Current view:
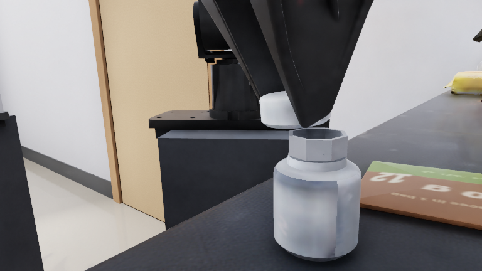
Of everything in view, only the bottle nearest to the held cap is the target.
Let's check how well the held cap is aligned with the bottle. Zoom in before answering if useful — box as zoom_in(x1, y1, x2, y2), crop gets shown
zoom_in(220, 70, 370, 220)
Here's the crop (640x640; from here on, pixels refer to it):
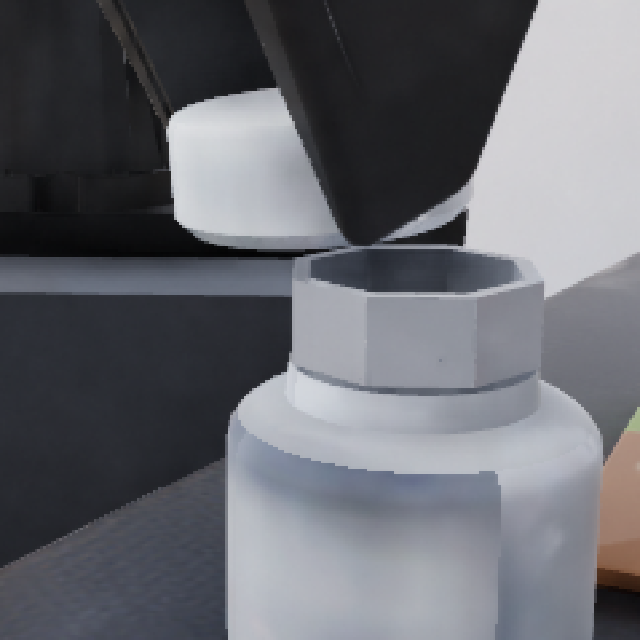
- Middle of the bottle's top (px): (413, 269)
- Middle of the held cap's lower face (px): (322, 219)
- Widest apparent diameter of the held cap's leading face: 296 px
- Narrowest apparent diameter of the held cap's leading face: 60 px
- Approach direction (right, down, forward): [0.03, 0.97, 0.22]
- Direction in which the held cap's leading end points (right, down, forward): [0.11, 0.97, 0.23]
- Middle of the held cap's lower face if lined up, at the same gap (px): (414, 239)
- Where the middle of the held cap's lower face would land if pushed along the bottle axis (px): (322, 247)

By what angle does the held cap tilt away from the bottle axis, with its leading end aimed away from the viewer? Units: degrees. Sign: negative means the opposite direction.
1

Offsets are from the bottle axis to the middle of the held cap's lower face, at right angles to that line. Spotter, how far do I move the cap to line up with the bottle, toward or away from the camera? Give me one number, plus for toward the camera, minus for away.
+8.9 mm

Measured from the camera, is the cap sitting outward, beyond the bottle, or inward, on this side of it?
Outward

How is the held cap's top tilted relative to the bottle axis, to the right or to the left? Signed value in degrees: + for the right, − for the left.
-4

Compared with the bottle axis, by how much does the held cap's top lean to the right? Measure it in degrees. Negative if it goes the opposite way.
-4

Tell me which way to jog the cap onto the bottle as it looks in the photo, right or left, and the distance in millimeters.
Right, 8.0 millimeters

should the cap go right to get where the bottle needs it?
yes
